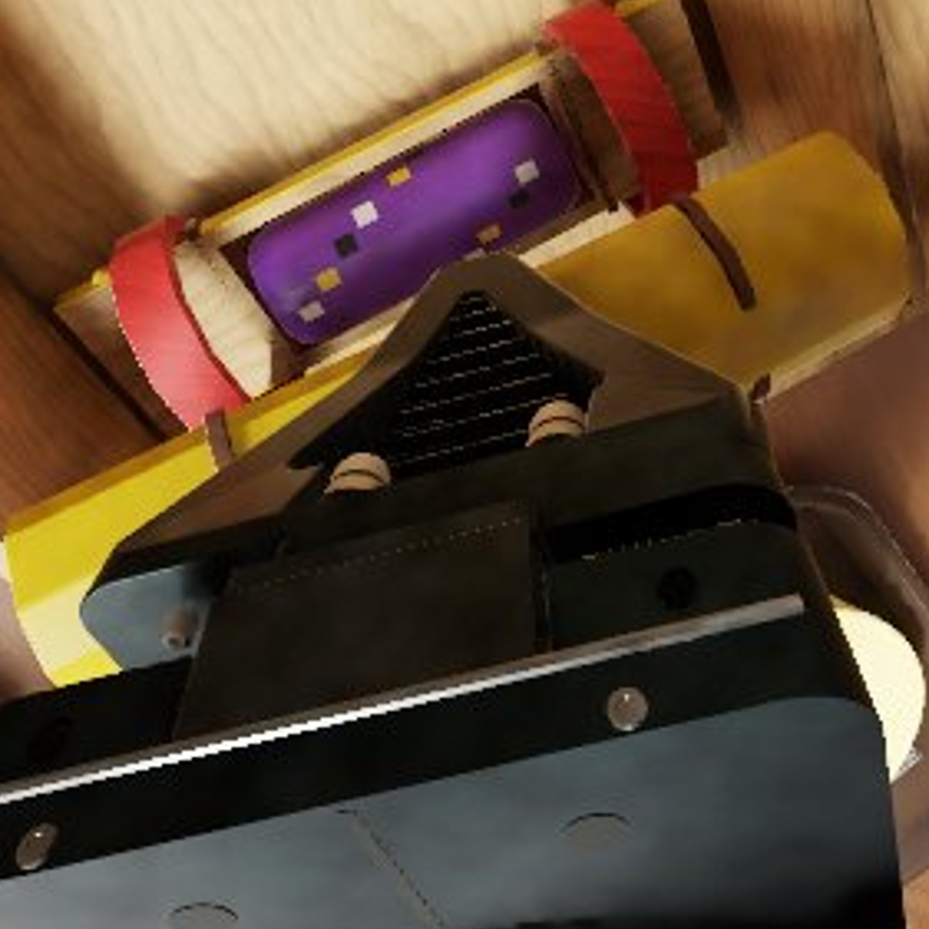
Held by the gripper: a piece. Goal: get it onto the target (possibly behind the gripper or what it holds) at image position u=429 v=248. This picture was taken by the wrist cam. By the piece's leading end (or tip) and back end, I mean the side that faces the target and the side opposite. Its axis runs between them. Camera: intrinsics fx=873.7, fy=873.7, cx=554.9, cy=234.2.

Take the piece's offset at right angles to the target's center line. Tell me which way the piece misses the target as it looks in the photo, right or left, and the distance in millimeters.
Right, 2.0 millimeters
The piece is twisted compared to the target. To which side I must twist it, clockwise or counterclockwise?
Counterclockwise
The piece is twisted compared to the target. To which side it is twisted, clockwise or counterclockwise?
Clockwise
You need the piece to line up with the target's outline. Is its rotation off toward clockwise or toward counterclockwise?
It's off toward clockwise.
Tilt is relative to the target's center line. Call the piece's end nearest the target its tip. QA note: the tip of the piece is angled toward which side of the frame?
Left
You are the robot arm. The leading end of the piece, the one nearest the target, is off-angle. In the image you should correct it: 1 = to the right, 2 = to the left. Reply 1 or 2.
1
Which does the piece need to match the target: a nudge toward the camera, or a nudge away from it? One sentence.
It needs a nudge toward the camera.
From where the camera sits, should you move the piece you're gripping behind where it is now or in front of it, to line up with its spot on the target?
In front
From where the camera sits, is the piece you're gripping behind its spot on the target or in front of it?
Behind
